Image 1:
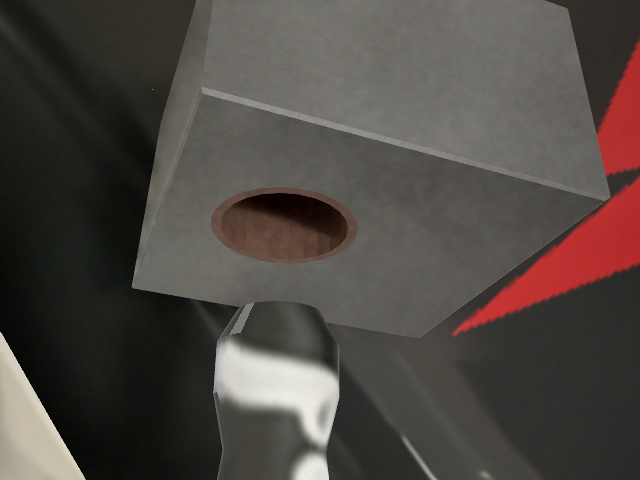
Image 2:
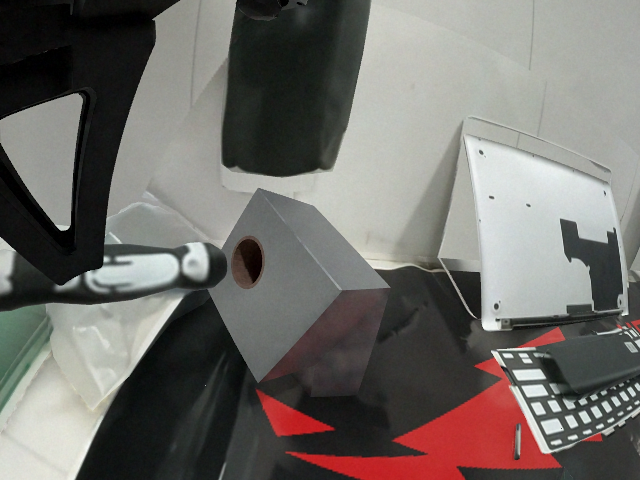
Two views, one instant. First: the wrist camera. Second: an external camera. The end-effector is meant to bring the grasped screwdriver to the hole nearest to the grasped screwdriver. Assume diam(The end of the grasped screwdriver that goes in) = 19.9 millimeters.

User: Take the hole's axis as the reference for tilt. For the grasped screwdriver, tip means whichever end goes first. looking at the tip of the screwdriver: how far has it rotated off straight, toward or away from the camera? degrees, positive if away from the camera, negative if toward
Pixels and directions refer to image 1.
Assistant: -8°
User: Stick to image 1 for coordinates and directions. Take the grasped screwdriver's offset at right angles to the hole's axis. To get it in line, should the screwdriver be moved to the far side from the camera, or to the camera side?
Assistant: To the camera side, 2.2 mm.
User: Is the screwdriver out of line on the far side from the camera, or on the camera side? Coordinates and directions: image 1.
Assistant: On the far side from the camera, 2.2 mm.
